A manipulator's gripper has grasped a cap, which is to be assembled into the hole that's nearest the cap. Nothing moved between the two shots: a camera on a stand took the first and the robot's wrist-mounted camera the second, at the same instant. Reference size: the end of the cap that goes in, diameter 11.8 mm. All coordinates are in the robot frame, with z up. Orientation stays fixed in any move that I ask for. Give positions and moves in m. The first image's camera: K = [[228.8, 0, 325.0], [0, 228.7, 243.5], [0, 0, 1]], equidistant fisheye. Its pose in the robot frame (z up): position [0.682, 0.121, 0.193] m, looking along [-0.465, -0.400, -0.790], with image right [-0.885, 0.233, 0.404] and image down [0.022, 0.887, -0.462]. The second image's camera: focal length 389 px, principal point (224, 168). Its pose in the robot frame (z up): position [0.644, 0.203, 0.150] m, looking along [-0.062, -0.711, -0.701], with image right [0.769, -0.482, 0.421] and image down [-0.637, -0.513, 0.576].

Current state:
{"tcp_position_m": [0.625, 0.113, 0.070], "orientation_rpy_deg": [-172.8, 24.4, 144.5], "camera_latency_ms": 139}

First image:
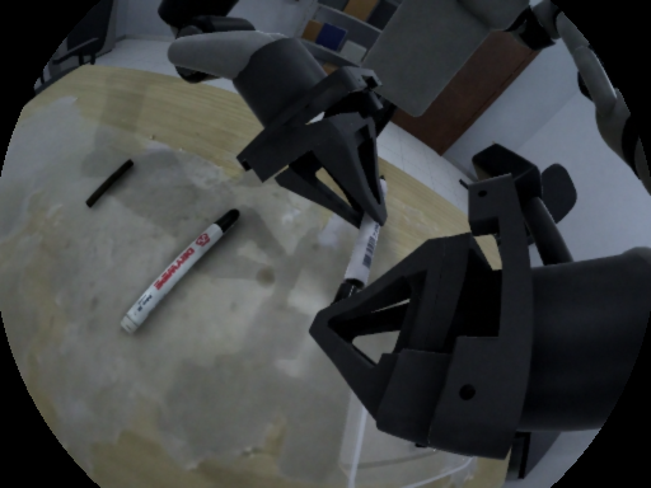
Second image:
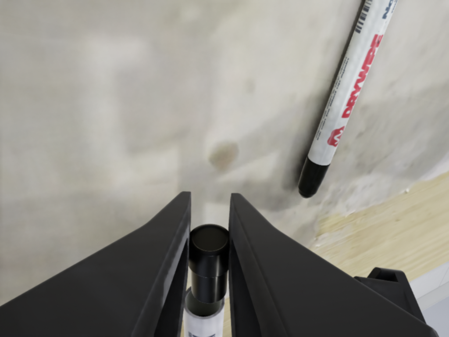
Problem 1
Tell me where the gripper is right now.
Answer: [0.625, 0.113, 0.070]
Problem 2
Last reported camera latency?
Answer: 139 ms
